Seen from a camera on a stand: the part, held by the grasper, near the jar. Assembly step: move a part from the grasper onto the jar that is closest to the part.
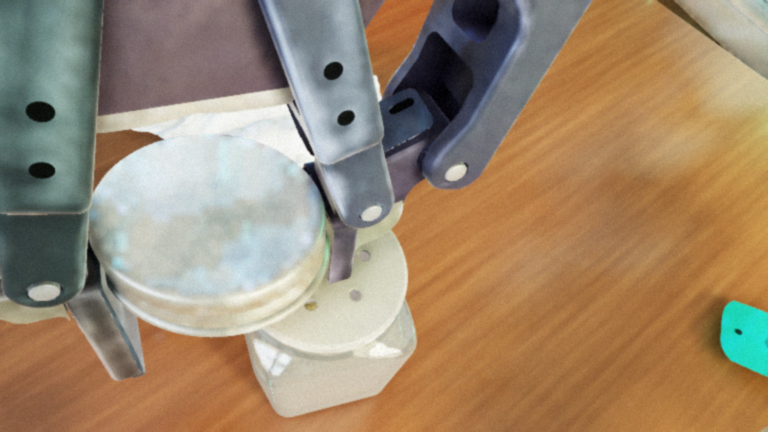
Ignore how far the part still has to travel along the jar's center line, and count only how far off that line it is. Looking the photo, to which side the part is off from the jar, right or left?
Left
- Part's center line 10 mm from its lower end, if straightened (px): (211, 219)
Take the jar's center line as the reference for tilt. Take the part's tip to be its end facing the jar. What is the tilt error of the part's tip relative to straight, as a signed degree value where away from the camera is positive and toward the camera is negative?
-13°
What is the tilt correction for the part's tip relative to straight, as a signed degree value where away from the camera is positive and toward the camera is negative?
+13°
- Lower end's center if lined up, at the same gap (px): (322, 240)
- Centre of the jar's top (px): (320, 264)
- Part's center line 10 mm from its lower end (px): (212, 210)
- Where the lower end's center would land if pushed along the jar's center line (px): (226, 265)
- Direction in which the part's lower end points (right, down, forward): [-0.12, 0.67, 0.74]
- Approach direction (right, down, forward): [-0.13, 0.47, 0.87]
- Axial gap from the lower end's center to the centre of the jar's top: 13.1 mm
